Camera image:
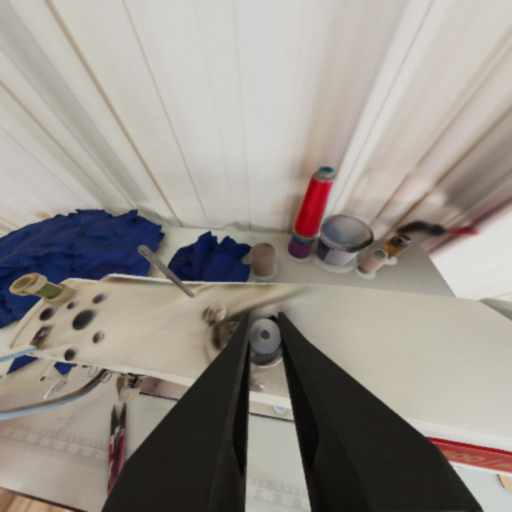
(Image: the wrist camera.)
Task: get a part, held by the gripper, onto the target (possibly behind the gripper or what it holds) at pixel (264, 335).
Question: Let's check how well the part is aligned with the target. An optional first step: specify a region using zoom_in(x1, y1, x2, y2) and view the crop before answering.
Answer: zoom_in(220, 290, 320, 390)
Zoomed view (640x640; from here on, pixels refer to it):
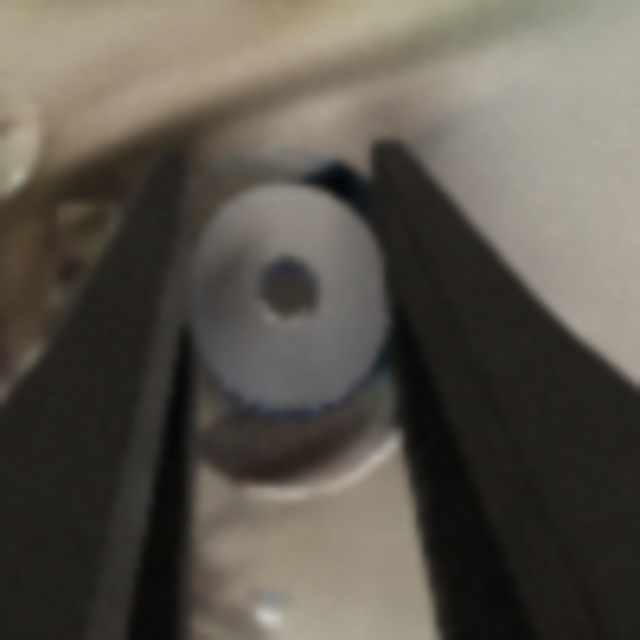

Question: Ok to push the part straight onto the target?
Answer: No. Tilt the part's rear end 3 degrees down in the image, pivoting on its leading end. Shift the part 2 mm up in the image. Then push it straight on.
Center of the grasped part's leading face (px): (287, 304)
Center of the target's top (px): (284, 290)
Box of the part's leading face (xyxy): [192, 204, 382, 418]
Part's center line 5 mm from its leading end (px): (287, 296)
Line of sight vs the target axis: 7 degrees
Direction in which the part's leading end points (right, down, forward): [0.04, 0.62, 0.79]
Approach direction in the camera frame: [0.03, 0.58, 0.82]
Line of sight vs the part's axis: 9 degrees

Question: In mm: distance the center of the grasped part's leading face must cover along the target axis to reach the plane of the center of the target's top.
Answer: Unclear when looking along the axis: roughly 0 to 6 mm. A side view would help.
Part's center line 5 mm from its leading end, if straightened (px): (288, 298)
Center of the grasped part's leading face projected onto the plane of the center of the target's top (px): (286, 306)
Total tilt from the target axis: 3 degrees
